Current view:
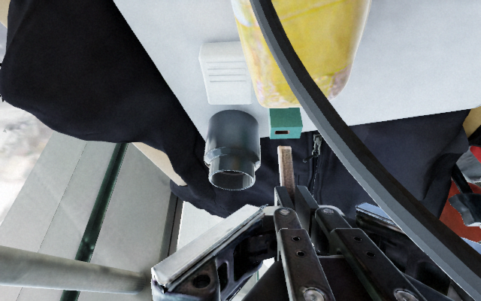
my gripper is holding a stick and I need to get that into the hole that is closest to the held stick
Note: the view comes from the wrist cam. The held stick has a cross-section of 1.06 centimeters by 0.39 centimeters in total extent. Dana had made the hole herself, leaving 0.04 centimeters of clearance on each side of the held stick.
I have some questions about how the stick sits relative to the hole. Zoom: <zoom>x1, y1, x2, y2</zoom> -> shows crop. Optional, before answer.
<zoom>230, 100, 330, 200</zoom>
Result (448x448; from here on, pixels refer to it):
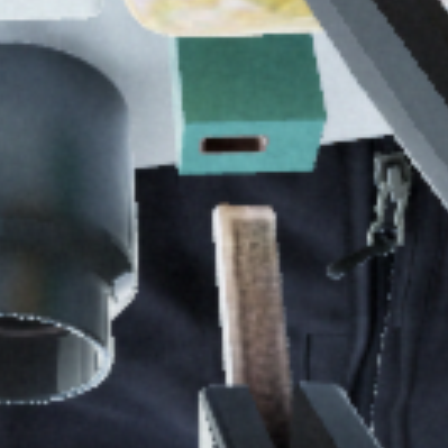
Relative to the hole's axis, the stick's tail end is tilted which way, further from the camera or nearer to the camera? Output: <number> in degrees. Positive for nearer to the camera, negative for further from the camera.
-9
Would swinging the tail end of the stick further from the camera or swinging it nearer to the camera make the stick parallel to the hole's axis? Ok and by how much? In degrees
9 degrees nearer
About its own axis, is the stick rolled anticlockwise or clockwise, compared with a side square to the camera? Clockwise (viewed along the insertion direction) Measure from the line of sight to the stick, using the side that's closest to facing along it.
clockwise
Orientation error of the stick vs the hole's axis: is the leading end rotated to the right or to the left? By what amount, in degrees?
1 degree right
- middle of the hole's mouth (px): (233, 144)
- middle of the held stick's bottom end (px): (242, 208)
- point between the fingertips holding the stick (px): (268, 441)
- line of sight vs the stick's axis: 65 degrees
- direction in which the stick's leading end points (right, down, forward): [-0.01, -0.91, 0.41]
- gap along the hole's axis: 15.9 mm
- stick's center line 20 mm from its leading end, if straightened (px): (254, 305)
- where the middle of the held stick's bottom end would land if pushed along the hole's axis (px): (234, 138)
